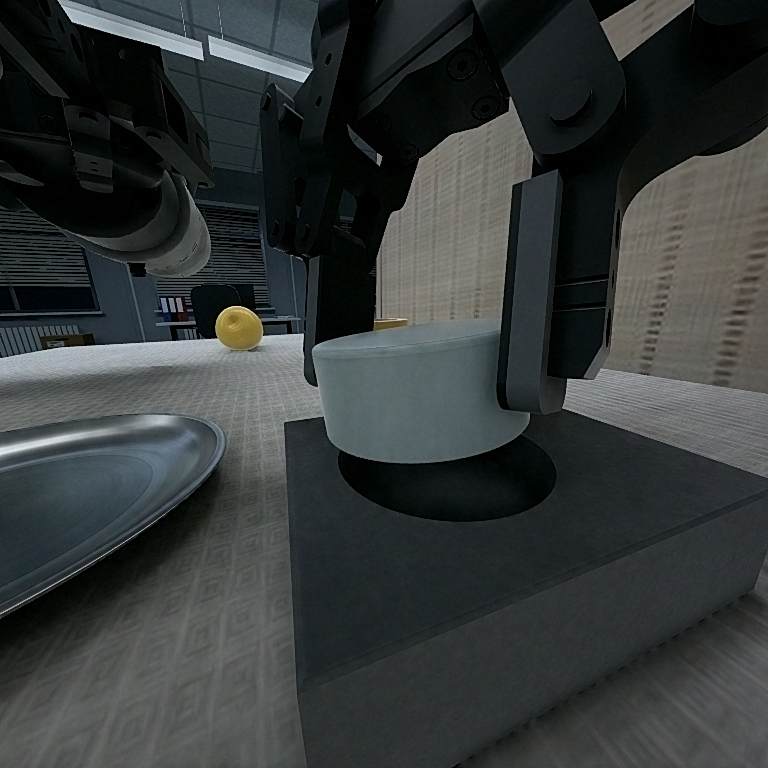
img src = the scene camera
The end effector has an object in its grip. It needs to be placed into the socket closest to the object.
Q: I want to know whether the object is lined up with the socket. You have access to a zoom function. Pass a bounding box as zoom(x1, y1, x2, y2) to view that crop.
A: zoom(190, 290, 620, 720)
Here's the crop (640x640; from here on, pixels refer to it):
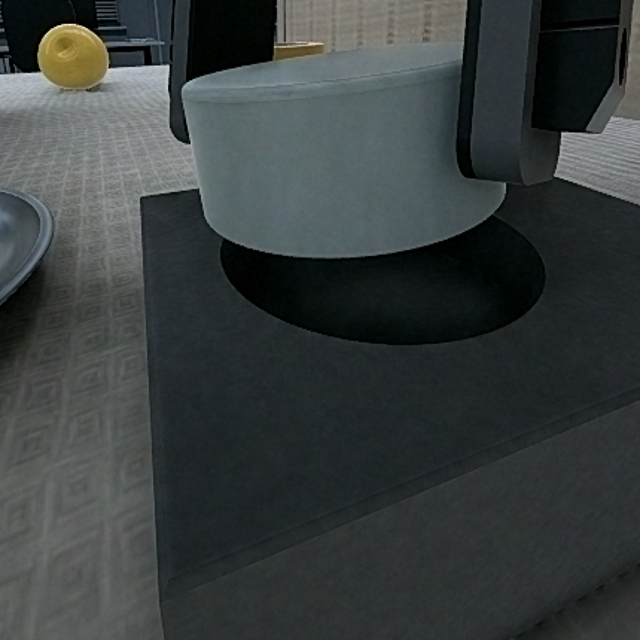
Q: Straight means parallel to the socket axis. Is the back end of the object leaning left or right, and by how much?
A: Left, 6°
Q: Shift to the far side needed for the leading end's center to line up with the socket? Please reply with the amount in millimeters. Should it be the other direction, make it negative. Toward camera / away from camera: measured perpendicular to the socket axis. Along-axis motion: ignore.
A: -3.2
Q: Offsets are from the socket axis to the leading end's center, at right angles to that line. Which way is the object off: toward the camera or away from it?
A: Away from the camera, 3.2 mm.
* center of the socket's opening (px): (372, 239)
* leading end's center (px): (347, 184)
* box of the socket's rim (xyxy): [221, 186, 545, 344]
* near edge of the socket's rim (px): (377, 343)
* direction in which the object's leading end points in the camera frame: [0.13, 0.96, 0.25]
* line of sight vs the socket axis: 63°
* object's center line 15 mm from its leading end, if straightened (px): (347, 102)
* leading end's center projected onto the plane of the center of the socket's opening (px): (346, 230)
